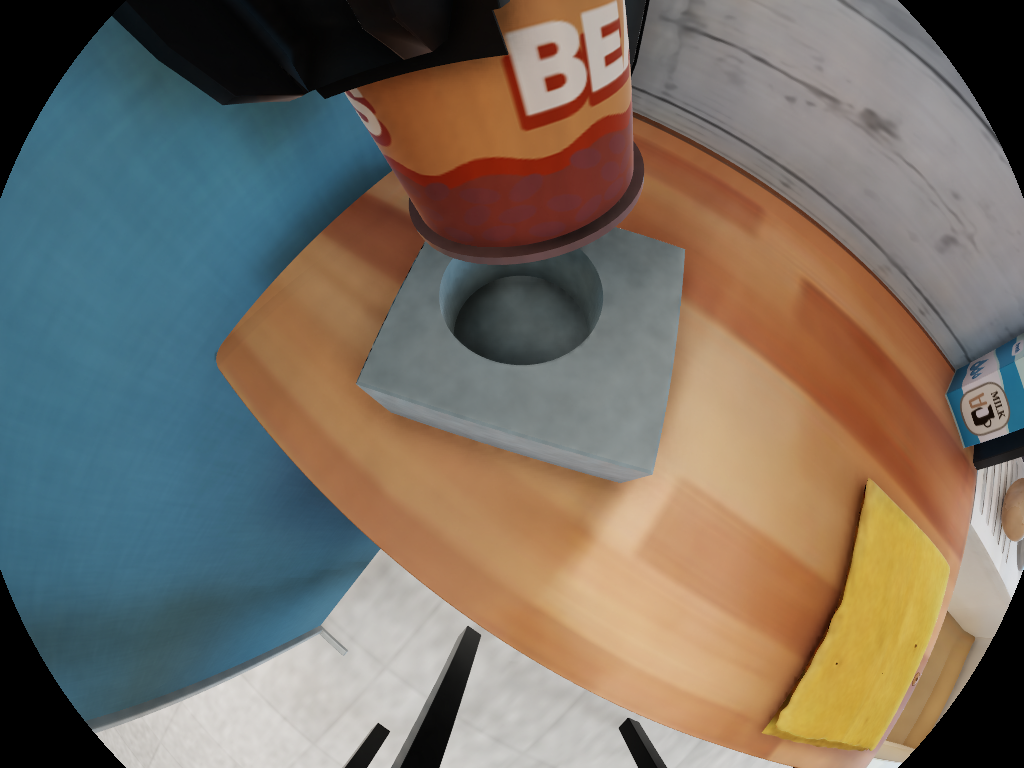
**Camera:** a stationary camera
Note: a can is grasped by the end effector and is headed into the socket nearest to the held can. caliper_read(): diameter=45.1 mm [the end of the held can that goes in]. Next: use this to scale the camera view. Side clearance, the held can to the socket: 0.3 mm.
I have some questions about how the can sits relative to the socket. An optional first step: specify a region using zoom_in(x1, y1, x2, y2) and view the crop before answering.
zoom_in(330, 0, 800, 470)
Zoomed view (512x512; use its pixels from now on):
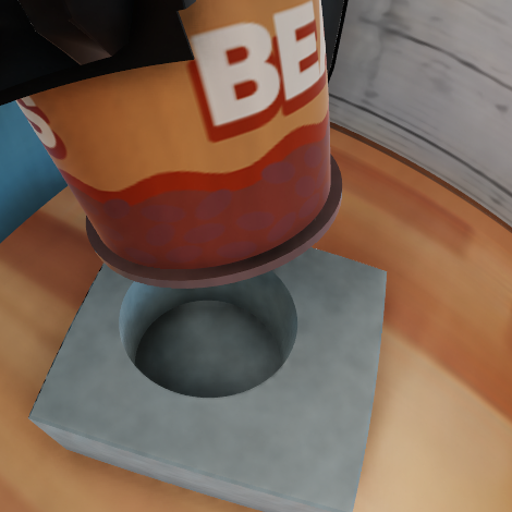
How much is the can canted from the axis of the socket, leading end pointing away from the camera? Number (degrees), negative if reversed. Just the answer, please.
-2
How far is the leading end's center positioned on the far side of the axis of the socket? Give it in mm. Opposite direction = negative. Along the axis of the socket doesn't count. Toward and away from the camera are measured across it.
0.5
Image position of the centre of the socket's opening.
(208, 314)
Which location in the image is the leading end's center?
(210, 189)
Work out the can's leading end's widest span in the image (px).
255
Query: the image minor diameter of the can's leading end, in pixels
154
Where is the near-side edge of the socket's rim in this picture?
(207, 397)
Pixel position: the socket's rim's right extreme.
(297, 316)
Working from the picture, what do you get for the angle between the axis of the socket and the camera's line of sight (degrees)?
33
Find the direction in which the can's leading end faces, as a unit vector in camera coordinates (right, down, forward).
[0.23, 0.34, 0.91]
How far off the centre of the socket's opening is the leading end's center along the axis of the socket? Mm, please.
40.2 mm
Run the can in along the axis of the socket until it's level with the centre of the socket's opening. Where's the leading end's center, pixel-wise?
(208, 312)
